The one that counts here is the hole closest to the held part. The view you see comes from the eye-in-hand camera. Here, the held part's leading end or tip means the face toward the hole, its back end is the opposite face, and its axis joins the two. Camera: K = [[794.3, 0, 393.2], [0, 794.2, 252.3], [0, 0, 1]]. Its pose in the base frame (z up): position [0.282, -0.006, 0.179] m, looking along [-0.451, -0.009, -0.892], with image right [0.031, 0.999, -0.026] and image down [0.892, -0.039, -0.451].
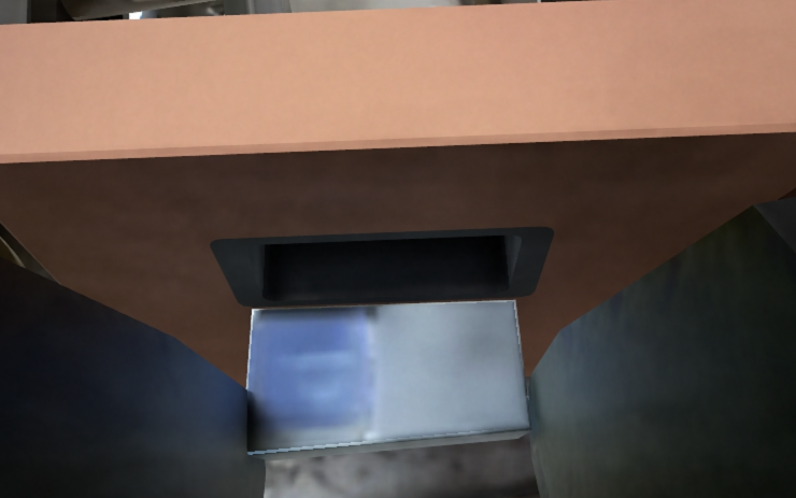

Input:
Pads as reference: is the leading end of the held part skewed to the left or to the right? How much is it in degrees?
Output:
Right, 3°
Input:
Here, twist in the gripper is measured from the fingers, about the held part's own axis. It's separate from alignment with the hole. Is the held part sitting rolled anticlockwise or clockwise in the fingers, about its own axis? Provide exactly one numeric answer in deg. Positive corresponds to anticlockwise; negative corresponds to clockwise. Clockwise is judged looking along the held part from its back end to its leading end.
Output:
0
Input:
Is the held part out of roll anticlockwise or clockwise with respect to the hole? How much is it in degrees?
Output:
0°
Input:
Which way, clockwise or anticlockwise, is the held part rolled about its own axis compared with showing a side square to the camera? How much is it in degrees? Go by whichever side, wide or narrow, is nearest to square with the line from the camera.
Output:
Anticlockwise, 1°
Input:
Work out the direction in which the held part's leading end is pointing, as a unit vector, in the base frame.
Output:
[-0.99, 0.00, 0.17]
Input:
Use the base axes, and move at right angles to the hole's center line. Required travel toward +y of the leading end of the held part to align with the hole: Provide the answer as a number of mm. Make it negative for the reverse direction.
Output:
0.0
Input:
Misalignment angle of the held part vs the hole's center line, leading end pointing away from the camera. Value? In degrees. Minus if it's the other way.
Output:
-10
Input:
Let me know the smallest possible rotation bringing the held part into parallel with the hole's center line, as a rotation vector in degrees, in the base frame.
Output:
[0, -10, 0]
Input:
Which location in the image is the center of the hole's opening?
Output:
(384, 270)
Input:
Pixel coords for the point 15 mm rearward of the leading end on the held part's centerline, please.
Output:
(388, 450)
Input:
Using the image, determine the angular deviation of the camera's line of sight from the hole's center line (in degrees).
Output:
64°
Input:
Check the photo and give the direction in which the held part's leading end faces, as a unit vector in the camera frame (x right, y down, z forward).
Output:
[-0.03, -0.95, 0.30]
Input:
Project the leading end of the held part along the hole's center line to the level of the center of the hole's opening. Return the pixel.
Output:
(383, 270)
